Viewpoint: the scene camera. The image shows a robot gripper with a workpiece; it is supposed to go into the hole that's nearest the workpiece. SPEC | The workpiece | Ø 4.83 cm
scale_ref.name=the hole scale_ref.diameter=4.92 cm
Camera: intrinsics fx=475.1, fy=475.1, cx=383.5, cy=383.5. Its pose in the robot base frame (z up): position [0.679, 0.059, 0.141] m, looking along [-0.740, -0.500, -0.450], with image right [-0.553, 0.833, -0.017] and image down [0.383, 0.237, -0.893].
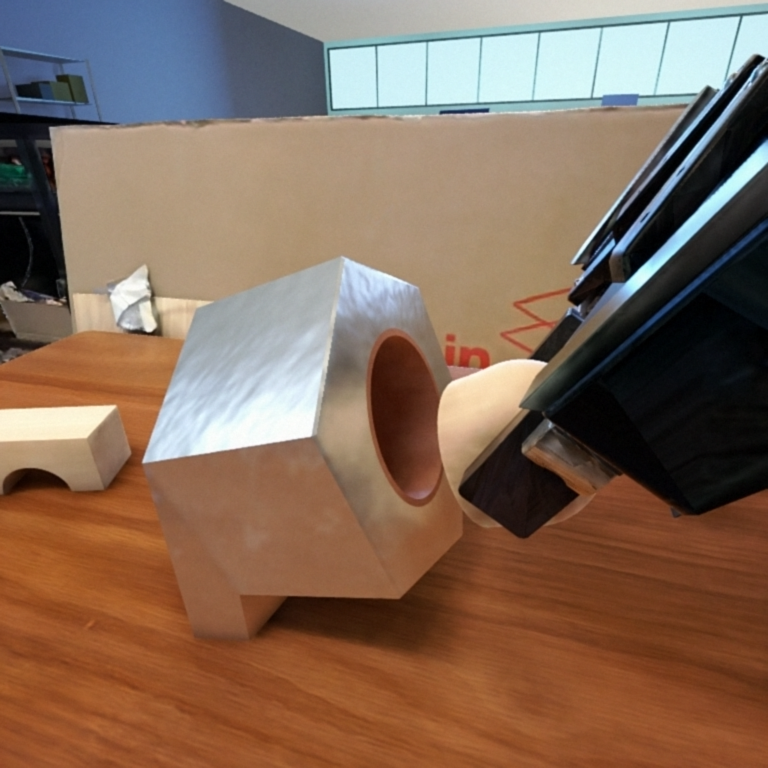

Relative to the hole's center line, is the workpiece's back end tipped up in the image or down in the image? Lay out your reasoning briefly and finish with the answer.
Leading end at (475, 451)
10 mm back along its center line: (505, 445)
If it were straight, that would be at (507, 447)
The difference has a component of 2.7 px up in the image
At about 3.34 px/mm, that's 2.7 / 3.34 = 0.8 mm
Its back end leans asin(0.8 / 10) = 5° that way, so its leading end points down in the image
=> Up
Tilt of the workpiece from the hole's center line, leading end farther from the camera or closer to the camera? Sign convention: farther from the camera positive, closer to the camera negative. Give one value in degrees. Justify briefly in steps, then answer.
Leading end at (475, 451)
10 mm back along its center line: (505, 445)
If it were straight, that would be at (507, 447)
The difference has a component of 1.0 px closer to the camera
At about 0.81 px/mm, that's 1.0 / 0.81 = 1.2 mm
Its back end leans asin(1.2 / 10) = 7° that way, so its leading end points farther from the camera
=> +7
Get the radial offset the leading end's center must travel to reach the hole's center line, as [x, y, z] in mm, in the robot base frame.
[8.2, -4.8, 17.9]
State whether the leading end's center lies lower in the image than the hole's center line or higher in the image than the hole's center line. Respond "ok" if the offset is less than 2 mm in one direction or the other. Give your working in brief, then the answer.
Leading end at (475, 451), hole at (411, 415)
Gap along the axis ≈ 13.1 mm
Pushed straight in, it lands at (436, 455)
Its miss has a component of 43.6 px down in the image
Scale that way ≈ 3.21 px/mm
Offset = 43.6 / 3.21 = 13.6 mm
=> Lower
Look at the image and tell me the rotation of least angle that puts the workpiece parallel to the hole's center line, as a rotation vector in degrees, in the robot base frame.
[-7, -3, 4]
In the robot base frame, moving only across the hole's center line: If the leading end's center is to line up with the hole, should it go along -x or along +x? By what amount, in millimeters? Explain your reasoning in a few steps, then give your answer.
Move down in the image ≈ -13.6 mm, along [0.39, 0.41, -0.83]
Move farther from the camera ≈ -15.0 mm, along [-0.89, -0.05, -0.45]
x: -13.6 × 0.39 + -15.0 × -0.89 = 8.0 mm
=> +x, 8.0 mm
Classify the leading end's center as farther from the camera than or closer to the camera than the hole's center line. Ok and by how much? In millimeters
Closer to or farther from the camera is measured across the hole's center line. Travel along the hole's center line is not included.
Farther, 15.0 mm
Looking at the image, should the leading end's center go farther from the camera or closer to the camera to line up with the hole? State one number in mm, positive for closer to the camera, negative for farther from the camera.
+15.0
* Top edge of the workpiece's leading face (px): (458, 380)
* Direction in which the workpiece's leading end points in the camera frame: [-0.80, 0.26, 0.55]
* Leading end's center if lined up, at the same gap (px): (452, 408)
